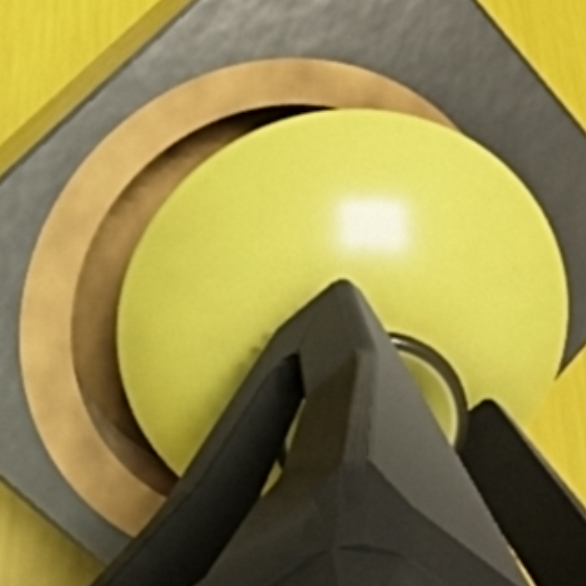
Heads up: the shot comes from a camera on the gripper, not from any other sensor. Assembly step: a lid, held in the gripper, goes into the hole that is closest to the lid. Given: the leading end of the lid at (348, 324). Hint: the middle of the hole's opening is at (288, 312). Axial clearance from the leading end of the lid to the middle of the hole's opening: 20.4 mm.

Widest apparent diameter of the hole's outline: 432 px
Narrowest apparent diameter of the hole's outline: 388 px
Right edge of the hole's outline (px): (478, 291)
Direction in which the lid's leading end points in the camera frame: [-0.15, -0.19, 0.97]
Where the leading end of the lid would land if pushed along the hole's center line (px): (314, 292)

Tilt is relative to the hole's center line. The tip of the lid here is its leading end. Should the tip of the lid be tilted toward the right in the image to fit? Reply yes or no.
no

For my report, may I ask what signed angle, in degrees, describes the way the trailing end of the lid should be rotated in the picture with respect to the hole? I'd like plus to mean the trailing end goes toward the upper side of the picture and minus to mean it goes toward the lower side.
+8°

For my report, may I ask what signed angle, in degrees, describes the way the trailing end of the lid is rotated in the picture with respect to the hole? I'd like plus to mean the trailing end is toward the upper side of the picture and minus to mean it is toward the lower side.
-8°

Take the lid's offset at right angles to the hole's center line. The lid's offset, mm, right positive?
5.1 mm

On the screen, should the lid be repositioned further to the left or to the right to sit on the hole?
It should be repositioned further to the left.

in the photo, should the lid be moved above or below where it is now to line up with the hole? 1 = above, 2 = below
2

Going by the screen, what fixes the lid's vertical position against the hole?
Bring it lower
